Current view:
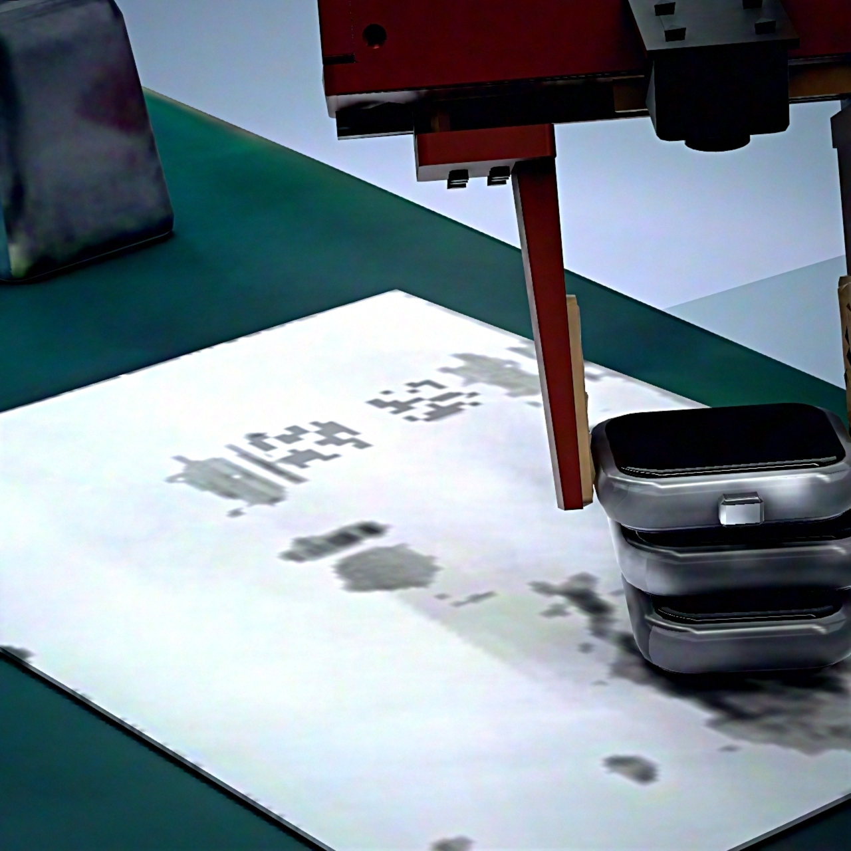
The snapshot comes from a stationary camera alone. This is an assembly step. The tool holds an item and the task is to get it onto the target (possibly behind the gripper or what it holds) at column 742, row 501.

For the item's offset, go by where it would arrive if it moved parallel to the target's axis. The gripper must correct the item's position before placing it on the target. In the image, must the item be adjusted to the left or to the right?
To the right
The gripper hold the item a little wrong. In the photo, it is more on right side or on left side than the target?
Left side
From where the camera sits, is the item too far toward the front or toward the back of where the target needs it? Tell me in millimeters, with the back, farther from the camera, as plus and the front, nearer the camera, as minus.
-5.5 mm
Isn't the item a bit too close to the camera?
Yes
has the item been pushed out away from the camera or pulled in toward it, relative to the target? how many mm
pulled in toward the camera, 5.5 mm
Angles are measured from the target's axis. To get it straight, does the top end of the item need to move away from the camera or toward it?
Toward
